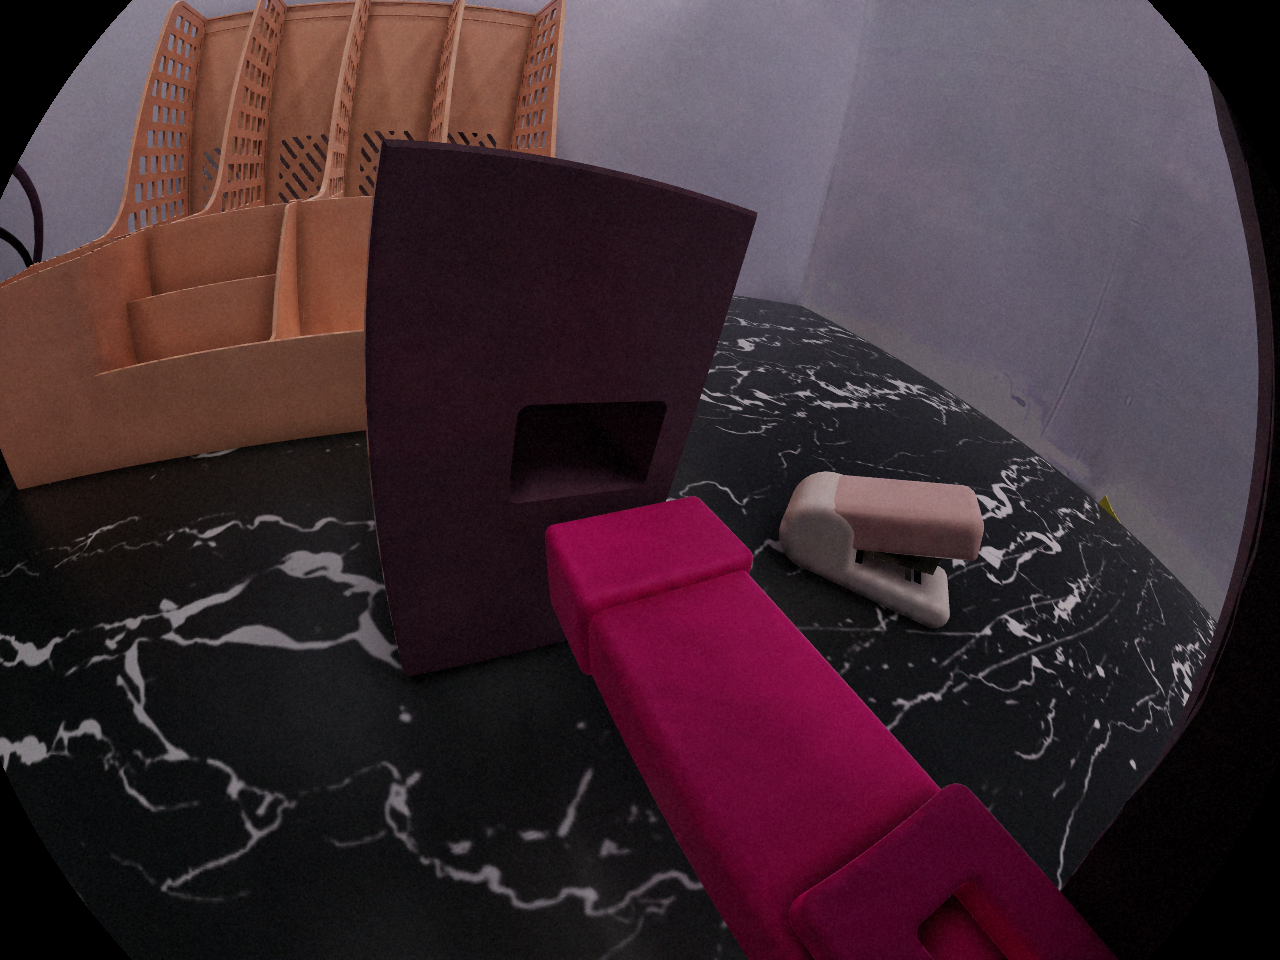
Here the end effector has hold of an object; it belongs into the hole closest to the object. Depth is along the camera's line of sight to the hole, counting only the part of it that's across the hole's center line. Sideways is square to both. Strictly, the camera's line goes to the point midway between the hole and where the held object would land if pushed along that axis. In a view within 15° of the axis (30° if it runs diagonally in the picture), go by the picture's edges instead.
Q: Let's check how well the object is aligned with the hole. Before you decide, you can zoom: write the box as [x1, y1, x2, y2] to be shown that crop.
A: [310, 220, 1050, 960]
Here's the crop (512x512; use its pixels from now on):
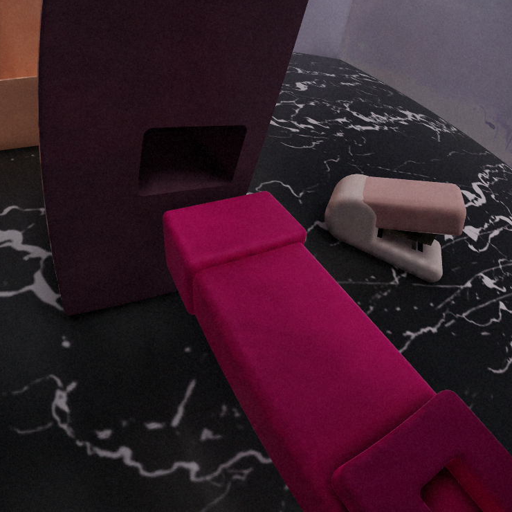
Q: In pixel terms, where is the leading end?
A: (216, 226)
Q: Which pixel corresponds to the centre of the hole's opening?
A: (193, 160)
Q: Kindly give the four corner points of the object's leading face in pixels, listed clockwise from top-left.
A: (160, 209), (268, 187), (261, 239), (165, 263)
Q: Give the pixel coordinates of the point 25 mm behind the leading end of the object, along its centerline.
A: (273, 312)
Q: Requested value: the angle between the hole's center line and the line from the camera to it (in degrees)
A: 42
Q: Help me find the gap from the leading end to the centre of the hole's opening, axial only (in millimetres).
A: 19
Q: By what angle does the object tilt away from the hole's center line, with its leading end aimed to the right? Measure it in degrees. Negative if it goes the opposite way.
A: 1
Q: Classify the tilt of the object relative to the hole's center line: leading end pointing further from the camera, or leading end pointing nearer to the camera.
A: Further
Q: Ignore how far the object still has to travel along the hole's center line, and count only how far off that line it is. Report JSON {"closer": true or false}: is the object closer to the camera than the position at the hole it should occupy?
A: {"closer": false}
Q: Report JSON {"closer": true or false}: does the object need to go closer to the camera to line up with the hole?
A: {"closer": true}
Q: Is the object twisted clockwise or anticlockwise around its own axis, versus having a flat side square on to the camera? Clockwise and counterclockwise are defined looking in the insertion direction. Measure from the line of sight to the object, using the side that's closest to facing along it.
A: Clockwise
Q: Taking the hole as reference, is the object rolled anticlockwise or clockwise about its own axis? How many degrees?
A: 9° anticlockwise
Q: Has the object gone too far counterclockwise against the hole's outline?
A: Yes
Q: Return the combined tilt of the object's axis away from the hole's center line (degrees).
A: 9
